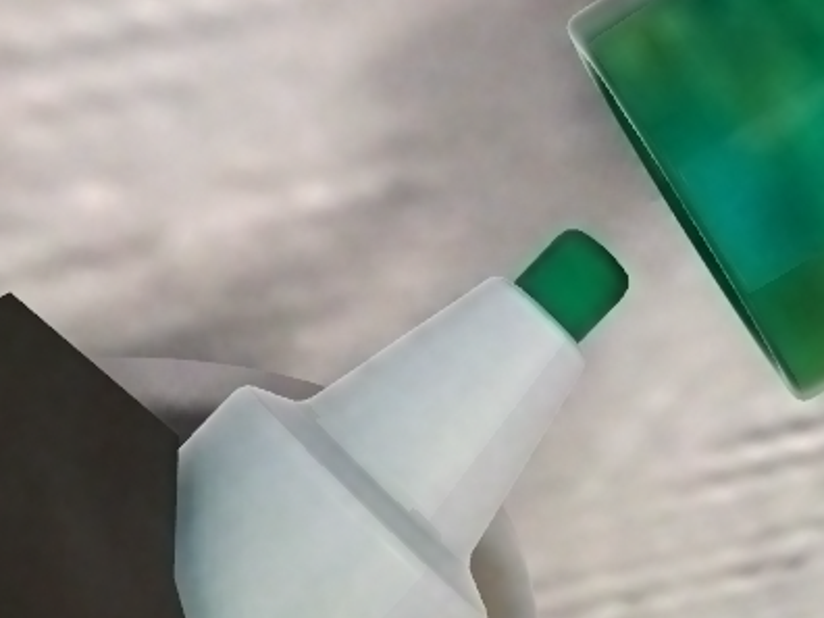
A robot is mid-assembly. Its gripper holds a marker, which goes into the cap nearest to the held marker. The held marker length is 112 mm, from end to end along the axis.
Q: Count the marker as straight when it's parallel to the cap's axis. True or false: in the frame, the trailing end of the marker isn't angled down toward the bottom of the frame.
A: False

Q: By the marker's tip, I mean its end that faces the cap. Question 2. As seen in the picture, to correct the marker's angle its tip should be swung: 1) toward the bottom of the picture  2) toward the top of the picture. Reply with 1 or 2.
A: 1

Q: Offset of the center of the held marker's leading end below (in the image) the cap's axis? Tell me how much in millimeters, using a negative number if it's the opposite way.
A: -0.3

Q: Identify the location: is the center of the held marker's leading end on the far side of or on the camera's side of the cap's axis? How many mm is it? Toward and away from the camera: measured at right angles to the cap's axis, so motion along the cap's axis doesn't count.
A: Unclear from this view: somewhere between 1.0 mm to the far side and 12.0 mm to the far side. A closer look or another angle would help.

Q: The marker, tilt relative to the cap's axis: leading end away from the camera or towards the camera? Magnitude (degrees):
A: Away, 9.4°

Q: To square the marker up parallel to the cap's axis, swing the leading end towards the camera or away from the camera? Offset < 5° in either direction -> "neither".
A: Towards
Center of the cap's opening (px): (680, 214)
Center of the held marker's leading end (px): (604, 252)
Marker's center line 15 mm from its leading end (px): (343, 524)
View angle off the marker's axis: 81.6°
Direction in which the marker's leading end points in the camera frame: [0.69, -0.72, 0.02]
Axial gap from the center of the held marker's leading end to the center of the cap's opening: 3.2 mm
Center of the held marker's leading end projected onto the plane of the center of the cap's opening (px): (674, 209)
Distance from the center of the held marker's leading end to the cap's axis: 2.5 mm
